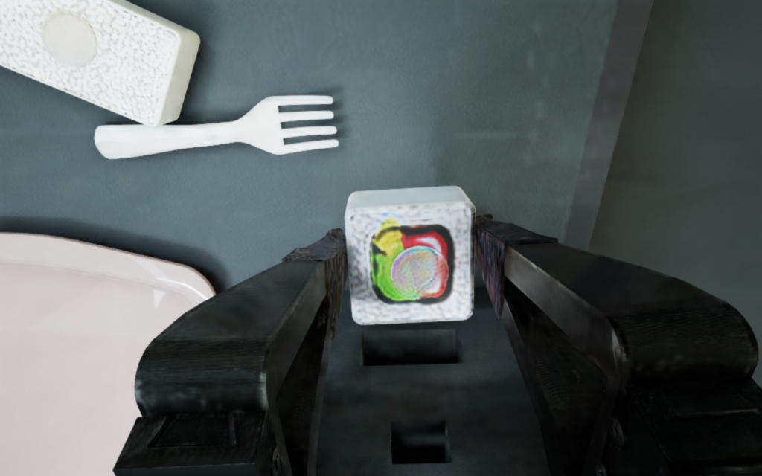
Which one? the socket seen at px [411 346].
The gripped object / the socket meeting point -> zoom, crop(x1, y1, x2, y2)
crop(290, 136, 630, 476)
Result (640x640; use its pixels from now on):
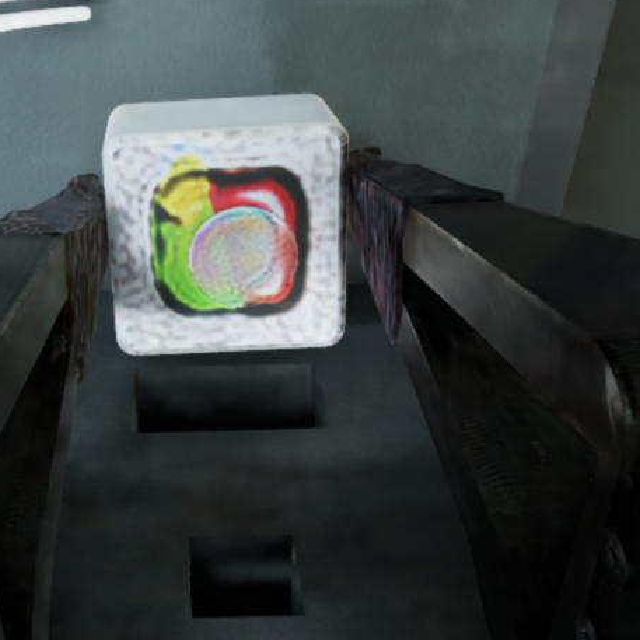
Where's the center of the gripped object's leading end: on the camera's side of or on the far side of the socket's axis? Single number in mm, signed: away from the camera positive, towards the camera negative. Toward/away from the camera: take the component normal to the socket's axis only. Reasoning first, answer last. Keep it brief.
Leading end at (227, 326), socket at (227, 396)
Gap along the axis ≈ 26.3 mm
Pushed straight in, it lands at (228, 452)
Its miss has a component of 55.9 px towards the camera
Scale that way ≈ 3.07 px/mm
Offset = 55.9 / 3.07 = 18.2 mm
=> -18.2
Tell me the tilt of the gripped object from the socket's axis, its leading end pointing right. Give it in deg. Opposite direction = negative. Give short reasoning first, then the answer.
Leading end at (227, 326)
30 mm back along its center line: (222, 160)
If it were straight, that would be at (225, 162)
The difference has a component of 2.7 px left
At about 6.16 px/mm, that's 2.7 / 6.16 = 0.4 mm
Its rear end leans asin(0.4 / 30) = 1° that way, so its leading end points right
=> +1
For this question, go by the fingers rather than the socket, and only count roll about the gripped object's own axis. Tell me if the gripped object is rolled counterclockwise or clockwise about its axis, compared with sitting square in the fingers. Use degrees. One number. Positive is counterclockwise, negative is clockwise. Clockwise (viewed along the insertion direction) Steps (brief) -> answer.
Across its leading end, its midline runs from (123, 330) to (331, 321)
Square in the fingers, that would run from (123, 330) to (331, 322)
So it's rolled about 1° counterclockwise
=> +1
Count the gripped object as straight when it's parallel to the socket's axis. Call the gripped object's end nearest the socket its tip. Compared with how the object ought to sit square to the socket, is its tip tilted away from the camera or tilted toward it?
Toward it
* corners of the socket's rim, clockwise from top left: (134, 367), (315, 362), (332, 428), (129, 433)
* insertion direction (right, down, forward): [0.03, 0.93, 0.36]
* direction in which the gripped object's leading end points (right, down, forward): [0.04, 0.95, 0.31]
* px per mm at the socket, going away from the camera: 2.8
